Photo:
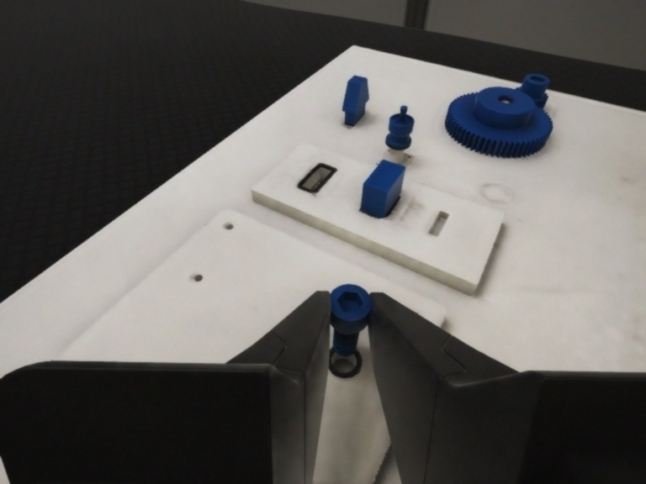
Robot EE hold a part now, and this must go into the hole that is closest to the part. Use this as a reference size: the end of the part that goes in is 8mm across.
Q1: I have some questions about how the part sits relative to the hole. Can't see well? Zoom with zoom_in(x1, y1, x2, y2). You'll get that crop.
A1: zoom_in(300, 300, 400, 400)
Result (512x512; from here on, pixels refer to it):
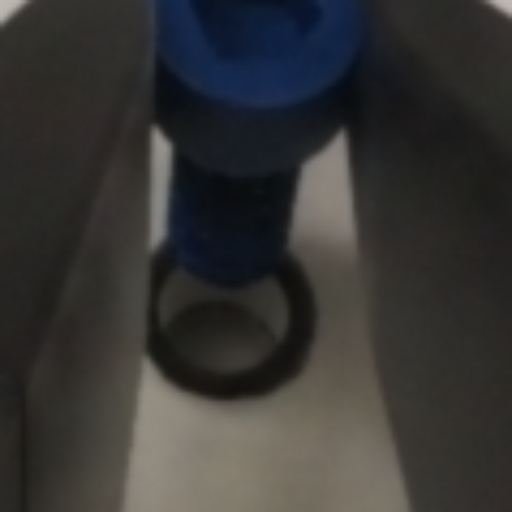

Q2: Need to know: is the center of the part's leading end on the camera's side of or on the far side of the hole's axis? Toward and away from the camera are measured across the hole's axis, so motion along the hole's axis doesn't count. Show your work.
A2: Leading end at (226, 234), hole at (223, 308)
Gap along the axis ≈ 4.5 mm
Pushed straight in, it lands at (224, 264)
Its miss has a component of 43.4 px away from the camera
Scale that way ≈ 13.99 px/mm
Offset = 43.4 / 13.99 = 3.1 mm
So: far side

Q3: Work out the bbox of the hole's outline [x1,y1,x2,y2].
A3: [158, 247, 288, 372]

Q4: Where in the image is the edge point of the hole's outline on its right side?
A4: (289, 316)

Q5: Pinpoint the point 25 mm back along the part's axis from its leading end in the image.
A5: (251, 35)

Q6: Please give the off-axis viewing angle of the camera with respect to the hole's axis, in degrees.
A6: 24°

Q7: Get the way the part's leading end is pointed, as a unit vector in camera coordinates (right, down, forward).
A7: [-0.01, 0.66, 0.75]

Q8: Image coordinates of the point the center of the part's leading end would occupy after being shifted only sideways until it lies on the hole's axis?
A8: (226, 279)
